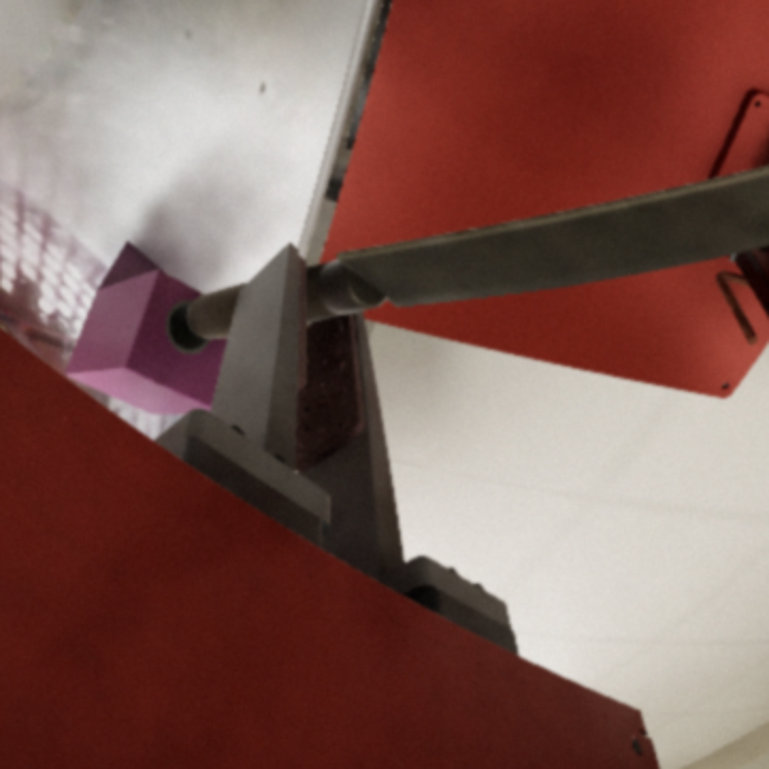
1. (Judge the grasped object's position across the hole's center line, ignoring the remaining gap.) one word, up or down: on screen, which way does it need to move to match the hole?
down

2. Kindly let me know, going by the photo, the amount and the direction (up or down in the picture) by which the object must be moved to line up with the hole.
Down, 2.2 mm

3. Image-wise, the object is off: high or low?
High

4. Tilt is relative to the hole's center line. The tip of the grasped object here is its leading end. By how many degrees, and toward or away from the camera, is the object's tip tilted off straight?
11 degrees, away from the camera.

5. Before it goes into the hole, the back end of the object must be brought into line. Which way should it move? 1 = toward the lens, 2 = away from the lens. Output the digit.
2

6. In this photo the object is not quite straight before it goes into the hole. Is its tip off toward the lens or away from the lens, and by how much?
Away from the lens, 11°
